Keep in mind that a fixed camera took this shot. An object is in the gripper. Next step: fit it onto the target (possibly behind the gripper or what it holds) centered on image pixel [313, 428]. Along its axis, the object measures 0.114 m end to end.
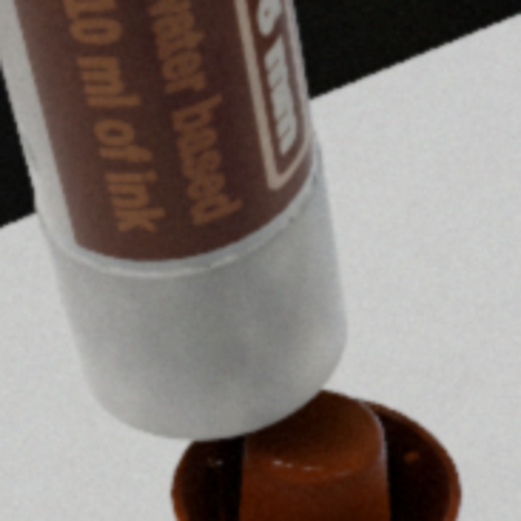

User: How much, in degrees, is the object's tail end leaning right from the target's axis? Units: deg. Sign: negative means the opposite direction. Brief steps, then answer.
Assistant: Bottom at (211, 341)
20 mm back along its center line: (165, 128)
If it were straight, that would be at (201, 105)
The difference has a component of 36.3 px left
At about 16.54 px/mm, that's 36.3 / 16.54 = 2.2 mm
Its tail end leans asin(2.2 / 20) = 6° that way, so its bottom points right
Answer: -6

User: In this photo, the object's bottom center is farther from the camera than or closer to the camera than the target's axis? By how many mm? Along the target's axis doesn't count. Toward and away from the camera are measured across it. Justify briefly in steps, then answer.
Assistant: Bottom at (211, 341), target at (313, 428)
Gap along the axis ≈ 2.4 mm
Pushed straight on, it lands at (212, 367)
Its miss has a component of 64.2 px farther from the camera
Scale that way ≈ 10.33 px/mm
Offset = 64.2 / 10.33 = 6.2 mm
Answer: 6.2 mm farther

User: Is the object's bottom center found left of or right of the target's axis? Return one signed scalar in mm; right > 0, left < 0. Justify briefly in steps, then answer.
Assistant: Bottom at (211, 341), target at (313, 428)
Gap along the axis ≈ 2.4 mm
Pushed straight on, it lands at (212, 367)
Its miss has a component of 100.3 px left
Scale that way ≈ 15.53 px/mm
Offset = 100.3 / 15.53 = 6.5 mm
Answer: -6.5

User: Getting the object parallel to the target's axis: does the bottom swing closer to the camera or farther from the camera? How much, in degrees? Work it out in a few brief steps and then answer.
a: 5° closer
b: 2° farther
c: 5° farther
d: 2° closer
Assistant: Bottom at (211, 341)
20 mm back along its center line: (165, 128)
If it were straight, that would be at (201, 105)
The difference has a component of 17.9 px closer to the camera
At about 9.92 px/mm, that's 17.9 / 9.92 = 1.8 mm
Its tail end leans asin(1.8 / 20) = 5° that way, so its bottom points farther from the camera
Answer: a

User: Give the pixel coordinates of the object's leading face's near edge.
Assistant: (213, 442)
